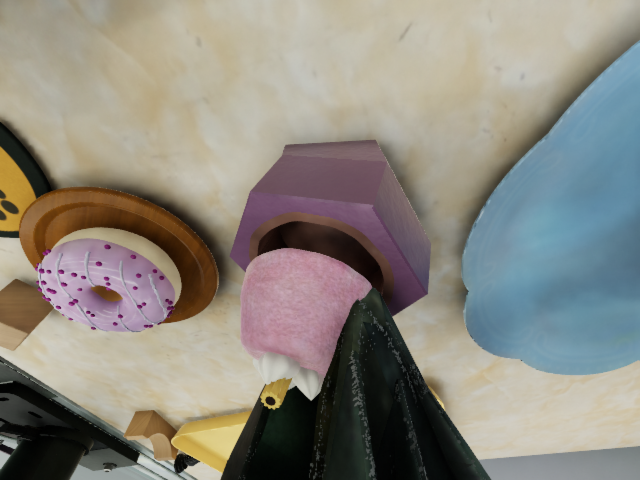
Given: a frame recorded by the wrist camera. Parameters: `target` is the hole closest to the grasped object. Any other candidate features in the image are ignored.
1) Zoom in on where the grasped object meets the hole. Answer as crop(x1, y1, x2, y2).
crop(130, 120, 490, 480)
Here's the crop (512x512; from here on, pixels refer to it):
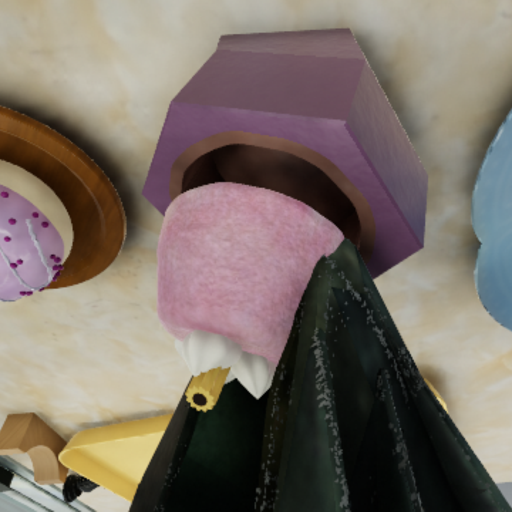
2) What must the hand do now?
Tilt the grasped object's tail end 6.7° to the left and 8.4° nearer to the camera, pivoting on its leading end. Shift the grasped object 3 mm further from the camera. Then guide it straight in.
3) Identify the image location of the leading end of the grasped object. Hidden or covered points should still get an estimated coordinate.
(259, 234)
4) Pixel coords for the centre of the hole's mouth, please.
(267, 219)
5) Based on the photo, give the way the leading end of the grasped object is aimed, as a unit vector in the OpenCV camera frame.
[0.23, -0.78, 0.57]
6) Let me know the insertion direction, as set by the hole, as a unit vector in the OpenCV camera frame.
[0.31, -0.66, 0.69]
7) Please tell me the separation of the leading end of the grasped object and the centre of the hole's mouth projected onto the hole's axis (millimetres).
9 mm
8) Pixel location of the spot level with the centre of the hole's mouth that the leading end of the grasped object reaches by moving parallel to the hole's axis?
(268, 213)
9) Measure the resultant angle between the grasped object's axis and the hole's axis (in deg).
10.7°
